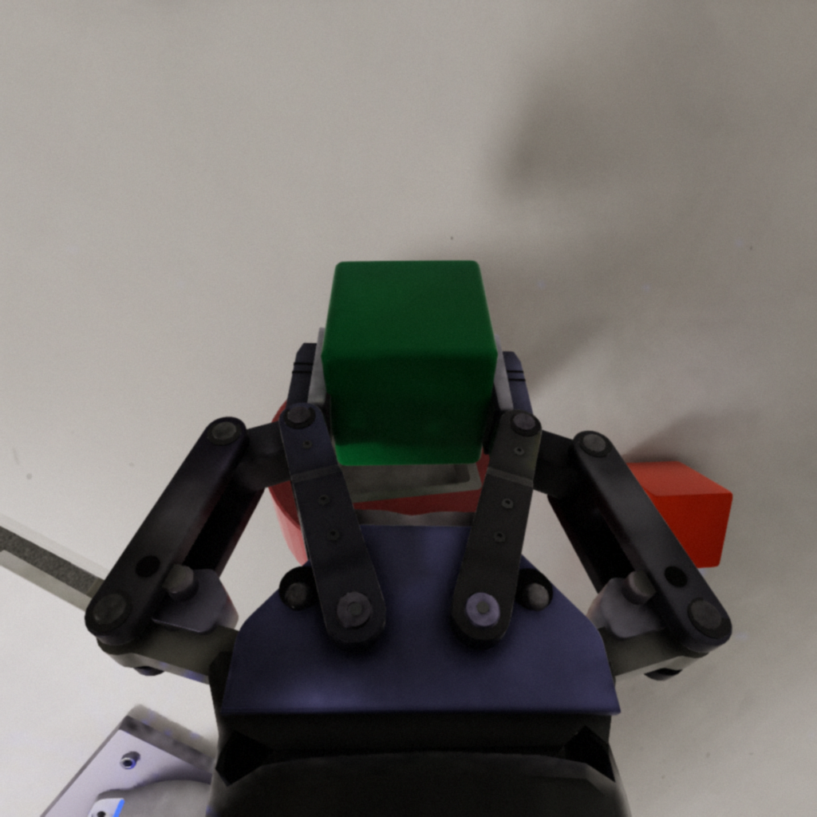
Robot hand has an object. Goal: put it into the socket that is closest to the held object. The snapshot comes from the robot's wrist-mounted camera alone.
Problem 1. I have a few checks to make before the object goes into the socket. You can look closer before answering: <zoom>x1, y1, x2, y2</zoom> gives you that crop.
<zoom>260, 270, 620, 630</zoom>
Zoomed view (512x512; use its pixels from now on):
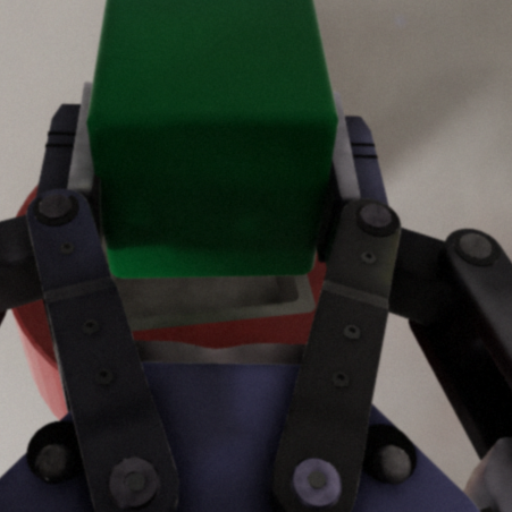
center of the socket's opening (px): (198, 239)
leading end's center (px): (210, 205)
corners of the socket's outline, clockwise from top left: (109, 185), (266, 173), (301, 301), (116, 320)
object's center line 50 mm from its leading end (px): (210, 46)
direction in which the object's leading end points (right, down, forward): [0.00, 0.69, 0.72]
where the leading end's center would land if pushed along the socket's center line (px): (209, 259)
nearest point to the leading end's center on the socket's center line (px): (198, 184)
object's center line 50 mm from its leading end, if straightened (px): (214, 45)
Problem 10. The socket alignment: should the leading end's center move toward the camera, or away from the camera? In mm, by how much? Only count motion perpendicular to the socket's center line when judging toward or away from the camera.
away, 7.6 mm
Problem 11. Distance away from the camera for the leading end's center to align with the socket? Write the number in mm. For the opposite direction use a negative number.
7.6
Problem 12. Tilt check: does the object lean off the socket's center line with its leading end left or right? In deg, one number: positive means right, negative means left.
0.9
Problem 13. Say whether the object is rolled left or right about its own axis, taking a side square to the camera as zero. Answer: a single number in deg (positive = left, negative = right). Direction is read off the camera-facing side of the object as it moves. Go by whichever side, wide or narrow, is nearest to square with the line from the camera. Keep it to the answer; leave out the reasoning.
-1.0
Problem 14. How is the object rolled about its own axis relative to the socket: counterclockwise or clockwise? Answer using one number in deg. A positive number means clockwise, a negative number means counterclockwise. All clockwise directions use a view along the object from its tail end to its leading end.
6.8
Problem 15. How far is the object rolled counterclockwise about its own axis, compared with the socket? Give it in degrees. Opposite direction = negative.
-6.8
